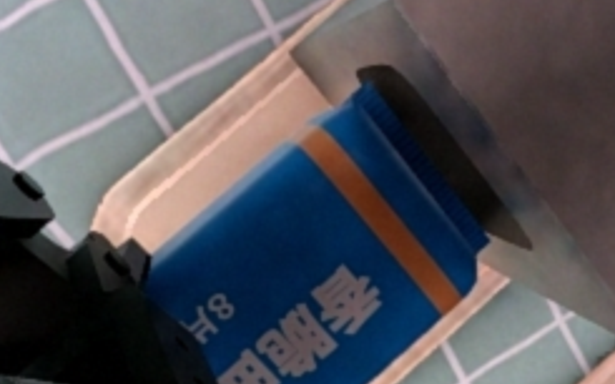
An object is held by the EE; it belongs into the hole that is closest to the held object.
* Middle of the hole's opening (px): [440, 158]
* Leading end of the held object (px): [432, 164]
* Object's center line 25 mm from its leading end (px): [354, 232]
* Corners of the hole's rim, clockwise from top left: [348, 70], [394, 60], [545, 257], [473, 227]
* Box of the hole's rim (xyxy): [348, 60, 545, 257]
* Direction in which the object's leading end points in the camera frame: [0.75, -0.66, 0.07]
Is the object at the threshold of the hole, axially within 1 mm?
No
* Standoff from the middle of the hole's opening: 3 mm
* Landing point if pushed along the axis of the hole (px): [441, 155]
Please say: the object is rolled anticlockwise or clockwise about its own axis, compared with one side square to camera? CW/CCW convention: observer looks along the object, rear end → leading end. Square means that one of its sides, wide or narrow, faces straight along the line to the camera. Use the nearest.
Clockwise
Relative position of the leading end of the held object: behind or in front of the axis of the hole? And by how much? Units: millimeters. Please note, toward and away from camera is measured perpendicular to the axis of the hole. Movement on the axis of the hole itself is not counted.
Hard to tell from this view: probably between 5 mm in front and 7 mm behind. A closer look or another angle would help.
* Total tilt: 1.0 degrees
